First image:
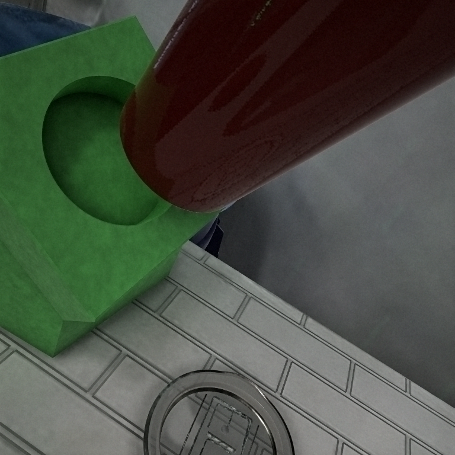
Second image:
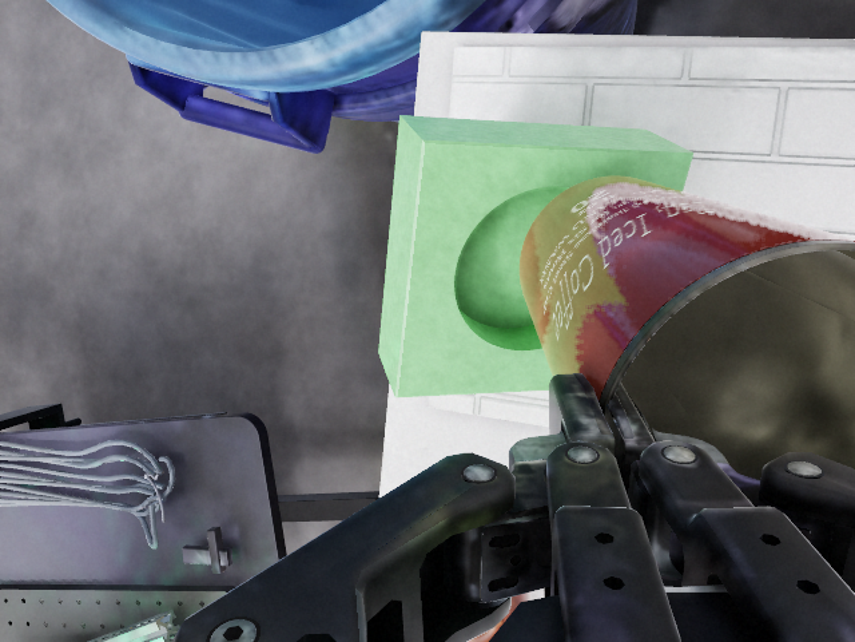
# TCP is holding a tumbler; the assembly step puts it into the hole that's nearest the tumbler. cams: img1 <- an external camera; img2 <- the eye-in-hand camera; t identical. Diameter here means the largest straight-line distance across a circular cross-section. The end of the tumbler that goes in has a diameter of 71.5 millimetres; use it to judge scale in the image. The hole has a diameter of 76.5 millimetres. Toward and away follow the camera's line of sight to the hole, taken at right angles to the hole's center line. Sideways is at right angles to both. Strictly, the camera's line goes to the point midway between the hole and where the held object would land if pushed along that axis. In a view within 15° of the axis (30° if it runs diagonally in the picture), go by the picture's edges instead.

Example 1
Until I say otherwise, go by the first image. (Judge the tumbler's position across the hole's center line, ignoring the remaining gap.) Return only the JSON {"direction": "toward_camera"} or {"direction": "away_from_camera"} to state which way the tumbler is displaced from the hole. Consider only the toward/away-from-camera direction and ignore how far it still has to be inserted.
{"direction": "away_from_camera"}

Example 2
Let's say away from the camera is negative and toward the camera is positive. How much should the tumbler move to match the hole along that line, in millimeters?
+15.7 mm

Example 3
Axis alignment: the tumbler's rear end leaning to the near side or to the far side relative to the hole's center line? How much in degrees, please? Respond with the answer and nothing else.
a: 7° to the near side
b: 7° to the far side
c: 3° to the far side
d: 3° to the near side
b

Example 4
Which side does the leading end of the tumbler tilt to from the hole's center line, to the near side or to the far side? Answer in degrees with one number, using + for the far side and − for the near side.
-7

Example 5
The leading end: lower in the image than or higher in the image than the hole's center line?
Lower

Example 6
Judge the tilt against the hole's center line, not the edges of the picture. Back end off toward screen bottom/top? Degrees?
Toward screen top, 12°
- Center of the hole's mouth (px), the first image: x=121, y=150
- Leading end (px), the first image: x=183, y=150
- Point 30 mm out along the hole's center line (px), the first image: x=152, y=131
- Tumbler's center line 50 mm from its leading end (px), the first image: x=249, y=87
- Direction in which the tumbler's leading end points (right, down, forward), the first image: [-0.61, 0.38, 0.70]
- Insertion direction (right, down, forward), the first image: [-0.65, 0.15, 0.75]
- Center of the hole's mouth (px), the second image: x=540, y=273
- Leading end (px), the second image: x=605, y=263
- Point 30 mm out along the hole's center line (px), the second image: x=569, y=305
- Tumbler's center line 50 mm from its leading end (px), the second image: x=648, y=303
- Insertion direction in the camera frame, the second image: [-0.24, -0.47, 0.85]
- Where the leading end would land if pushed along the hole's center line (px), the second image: x=579, y=240
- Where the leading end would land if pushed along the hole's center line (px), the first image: x=158, y=162
